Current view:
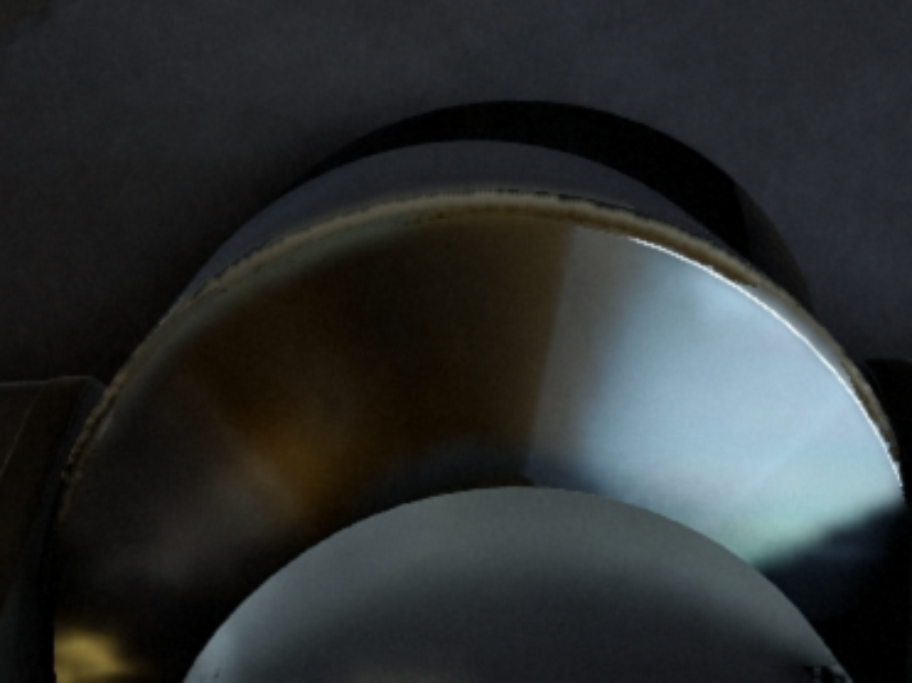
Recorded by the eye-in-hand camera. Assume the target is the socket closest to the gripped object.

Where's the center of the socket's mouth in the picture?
(508, 404)

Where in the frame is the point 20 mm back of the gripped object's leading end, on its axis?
(495, 655)

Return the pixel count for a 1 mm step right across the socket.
17.1

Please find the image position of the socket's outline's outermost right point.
(822, 370)

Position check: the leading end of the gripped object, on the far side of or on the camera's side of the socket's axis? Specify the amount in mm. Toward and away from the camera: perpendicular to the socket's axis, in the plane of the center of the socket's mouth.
Far side, 0.5 mm

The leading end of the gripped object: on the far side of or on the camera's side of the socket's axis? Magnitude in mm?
Far side, 0.5 mm

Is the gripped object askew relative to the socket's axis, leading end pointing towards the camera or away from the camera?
Away

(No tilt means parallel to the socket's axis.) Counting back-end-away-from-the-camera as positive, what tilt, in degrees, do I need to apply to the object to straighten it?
10 degrees

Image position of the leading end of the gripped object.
(469, 466)

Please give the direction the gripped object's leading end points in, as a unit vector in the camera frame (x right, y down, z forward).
[-0.04, -0.16, 0.99]

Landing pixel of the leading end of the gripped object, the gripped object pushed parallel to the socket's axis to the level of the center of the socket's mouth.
(466, 416)

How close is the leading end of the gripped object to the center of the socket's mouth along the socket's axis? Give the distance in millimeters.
5.5 mm

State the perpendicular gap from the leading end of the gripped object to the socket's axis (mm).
2.6 mm
